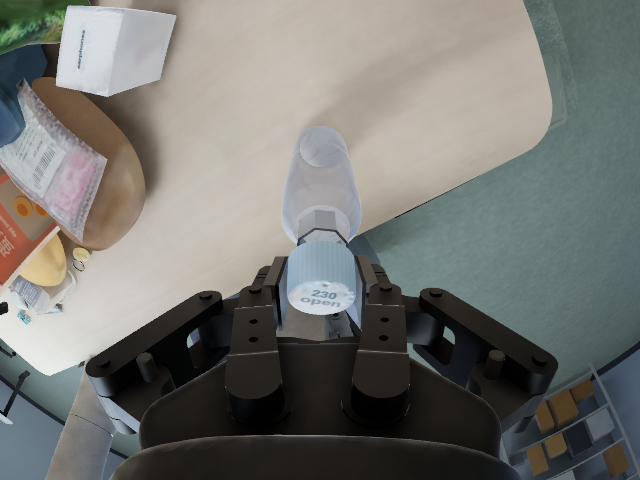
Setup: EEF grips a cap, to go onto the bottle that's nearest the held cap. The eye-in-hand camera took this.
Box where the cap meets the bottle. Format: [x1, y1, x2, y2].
[240, 190, 380, 330]
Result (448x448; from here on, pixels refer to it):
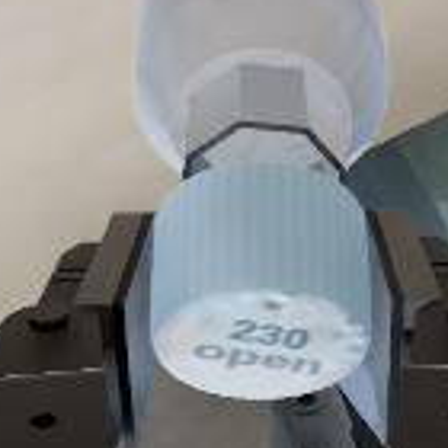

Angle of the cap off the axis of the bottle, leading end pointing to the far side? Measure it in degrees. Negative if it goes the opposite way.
-13

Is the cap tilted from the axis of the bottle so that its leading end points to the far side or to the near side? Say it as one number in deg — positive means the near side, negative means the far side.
13

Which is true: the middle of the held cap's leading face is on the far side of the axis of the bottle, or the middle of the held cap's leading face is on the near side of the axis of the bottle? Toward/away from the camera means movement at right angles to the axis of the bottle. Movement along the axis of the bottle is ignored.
Far side

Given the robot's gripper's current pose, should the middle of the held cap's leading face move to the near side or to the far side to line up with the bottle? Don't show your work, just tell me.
Near side

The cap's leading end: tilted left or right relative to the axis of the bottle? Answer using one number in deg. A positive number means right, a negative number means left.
1

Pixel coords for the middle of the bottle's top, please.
[263, 192]

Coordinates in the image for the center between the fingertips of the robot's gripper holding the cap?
[261, 282]

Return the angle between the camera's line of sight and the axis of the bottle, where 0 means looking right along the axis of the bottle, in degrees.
37

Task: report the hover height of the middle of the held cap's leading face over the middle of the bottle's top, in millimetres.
6.5

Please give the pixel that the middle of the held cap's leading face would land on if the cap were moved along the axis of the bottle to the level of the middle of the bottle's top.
[260, 204]

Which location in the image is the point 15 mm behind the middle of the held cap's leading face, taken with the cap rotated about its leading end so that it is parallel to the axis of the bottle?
[261, 292]
